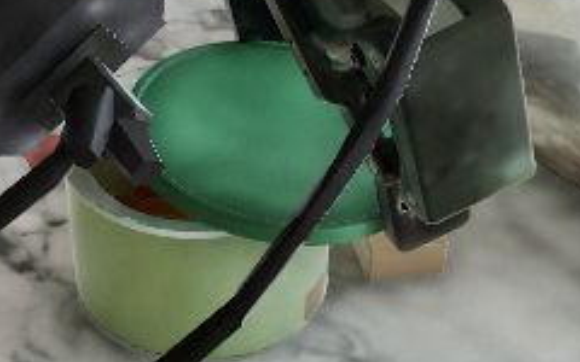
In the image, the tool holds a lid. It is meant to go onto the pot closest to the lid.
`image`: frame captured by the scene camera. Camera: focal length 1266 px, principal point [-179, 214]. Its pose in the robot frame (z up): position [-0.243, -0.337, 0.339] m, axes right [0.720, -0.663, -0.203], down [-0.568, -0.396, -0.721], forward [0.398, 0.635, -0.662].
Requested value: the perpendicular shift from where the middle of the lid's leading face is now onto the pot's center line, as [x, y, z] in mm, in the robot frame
[-1.5, 25.6, 0.0]
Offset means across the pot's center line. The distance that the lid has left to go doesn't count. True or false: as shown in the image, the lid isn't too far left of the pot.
True
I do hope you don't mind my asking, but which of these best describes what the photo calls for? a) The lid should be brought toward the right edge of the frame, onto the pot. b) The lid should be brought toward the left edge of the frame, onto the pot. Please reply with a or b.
b
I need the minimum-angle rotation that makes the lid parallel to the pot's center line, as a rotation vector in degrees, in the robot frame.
[-8, -7, 0]
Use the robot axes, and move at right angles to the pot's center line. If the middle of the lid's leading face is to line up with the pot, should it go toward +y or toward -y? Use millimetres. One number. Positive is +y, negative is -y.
+25.6
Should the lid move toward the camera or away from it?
away
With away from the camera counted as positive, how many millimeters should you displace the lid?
12.9 mm
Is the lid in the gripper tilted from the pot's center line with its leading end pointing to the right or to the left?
left
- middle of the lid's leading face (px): [271, 142]
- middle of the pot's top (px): [196, 138]
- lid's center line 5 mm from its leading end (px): [274, 129]
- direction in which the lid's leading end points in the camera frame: [0.02, 0.72, 0.69]
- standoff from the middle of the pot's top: 9.5 mm
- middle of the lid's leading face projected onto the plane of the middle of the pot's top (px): [270, 165]
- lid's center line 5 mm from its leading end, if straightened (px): [271, 130]
